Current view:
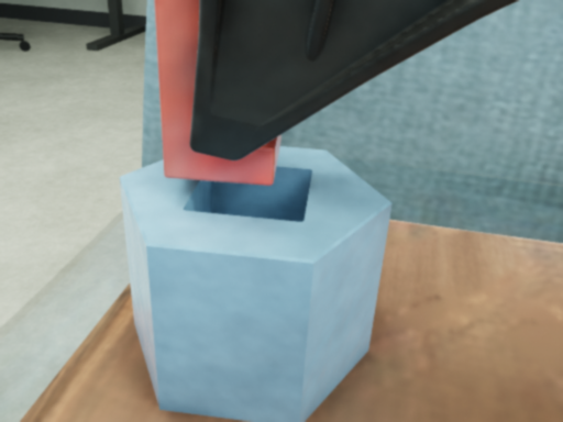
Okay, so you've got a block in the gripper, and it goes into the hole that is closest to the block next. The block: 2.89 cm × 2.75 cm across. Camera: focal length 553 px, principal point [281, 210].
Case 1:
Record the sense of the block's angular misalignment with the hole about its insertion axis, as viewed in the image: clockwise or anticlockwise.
anticlockwise
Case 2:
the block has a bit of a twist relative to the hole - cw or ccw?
ccw
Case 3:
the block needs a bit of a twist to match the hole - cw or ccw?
cw
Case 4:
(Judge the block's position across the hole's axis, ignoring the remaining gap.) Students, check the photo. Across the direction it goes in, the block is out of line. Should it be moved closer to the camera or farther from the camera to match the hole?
Closer
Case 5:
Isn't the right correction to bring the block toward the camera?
Yes
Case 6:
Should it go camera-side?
Yes.
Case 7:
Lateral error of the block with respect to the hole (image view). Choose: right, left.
Left
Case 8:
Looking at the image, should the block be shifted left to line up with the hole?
No
